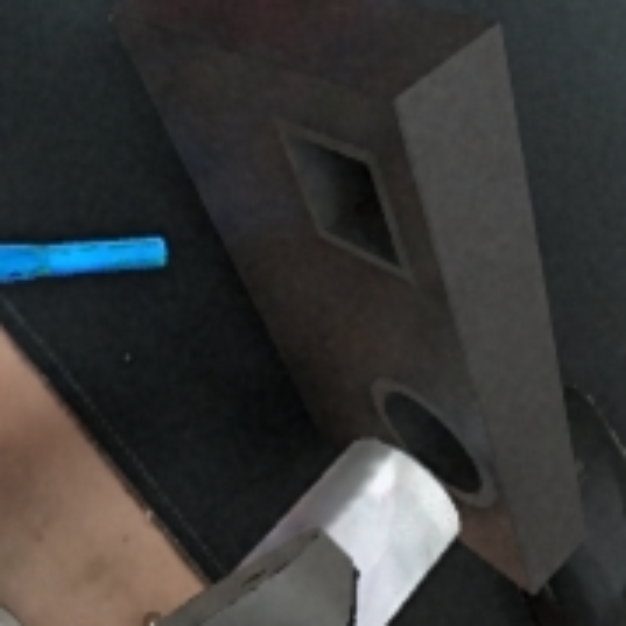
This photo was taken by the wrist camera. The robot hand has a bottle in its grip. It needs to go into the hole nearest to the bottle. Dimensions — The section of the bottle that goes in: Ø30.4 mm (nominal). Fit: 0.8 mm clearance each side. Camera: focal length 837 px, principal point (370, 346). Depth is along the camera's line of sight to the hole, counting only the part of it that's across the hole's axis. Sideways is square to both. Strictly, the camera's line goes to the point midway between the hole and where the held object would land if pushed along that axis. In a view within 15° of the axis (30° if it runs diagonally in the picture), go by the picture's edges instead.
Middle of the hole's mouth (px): (430, 443)
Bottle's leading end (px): (409, 481)
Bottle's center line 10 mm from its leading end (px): (381, 512)
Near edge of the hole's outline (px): (447, 427)
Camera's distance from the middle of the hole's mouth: 20.0 cm
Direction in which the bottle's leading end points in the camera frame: [0.63, -0.62, 0.47]
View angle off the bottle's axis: 67 deg
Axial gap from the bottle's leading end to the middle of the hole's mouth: 0.0114 m
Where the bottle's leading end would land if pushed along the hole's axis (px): (443, 448)
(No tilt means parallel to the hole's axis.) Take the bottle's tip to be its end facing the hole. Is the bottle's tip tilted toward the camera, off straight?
No.
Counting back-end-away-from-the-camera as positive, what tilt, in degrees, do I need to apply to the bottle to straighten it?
8 degrees
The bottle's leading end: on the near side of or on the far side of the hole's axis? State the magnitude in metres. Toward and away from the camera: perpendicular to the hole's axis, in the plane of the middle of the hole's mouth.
Can't tell exactly from this view: probably between 0.0070 m to the near side and 0.0050 m to the far side. A closer look or another angle would help.
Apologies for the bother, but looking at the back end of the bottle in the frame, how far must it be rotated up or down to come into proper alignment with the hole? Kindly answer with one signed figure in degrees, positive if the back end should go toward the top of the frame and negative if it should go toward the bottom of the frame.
+5°
